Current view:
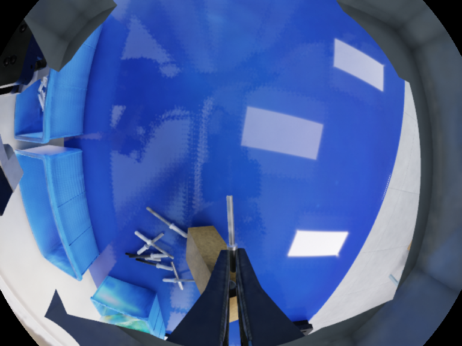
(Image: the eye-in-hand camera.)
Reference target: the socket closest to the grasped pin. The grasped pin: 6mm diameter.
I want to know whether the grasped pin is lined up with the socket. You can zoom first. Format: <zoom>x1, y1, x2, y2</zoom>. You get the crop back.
<zoom>190, 220, 290, 320</zoom>
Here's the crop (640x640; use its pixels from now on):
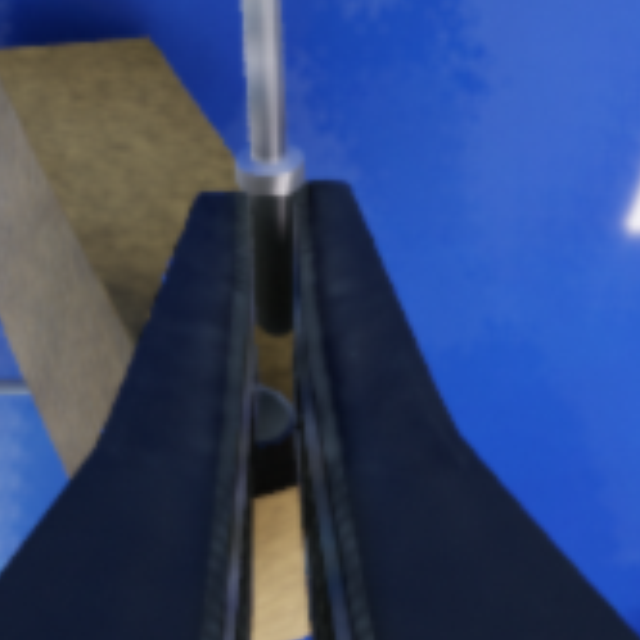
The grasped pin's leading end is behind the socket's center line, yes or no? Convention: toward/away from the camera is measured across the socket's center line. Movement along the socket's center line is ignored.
yes
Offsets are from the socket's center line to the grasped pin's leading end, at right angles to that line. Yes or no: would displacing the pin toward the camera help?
Yes
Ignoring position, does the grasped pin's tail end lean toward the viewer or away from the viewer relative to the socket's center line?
away
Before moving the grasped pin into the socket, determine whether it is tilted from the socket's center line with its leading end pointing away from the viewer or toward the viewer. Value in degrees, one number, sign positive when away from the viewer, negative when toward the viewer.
-5
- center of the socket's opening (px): (253, 414)
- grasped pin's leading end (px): (279, 329)
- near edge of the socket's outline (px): (246, 439)
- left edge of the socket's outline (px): (218, 404)
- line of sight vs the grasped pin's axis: 51 deg
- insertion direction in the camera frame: [-0.18, 0.95, 0.25]
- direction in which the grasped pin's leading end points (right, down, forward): [0.05, 0.99, 0.12]
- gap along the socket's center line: 10.1 mm
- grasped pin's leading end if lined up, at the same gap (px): (273, 349)
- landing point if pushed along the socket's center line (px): (259, 394)
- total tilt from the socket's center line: 15 deg
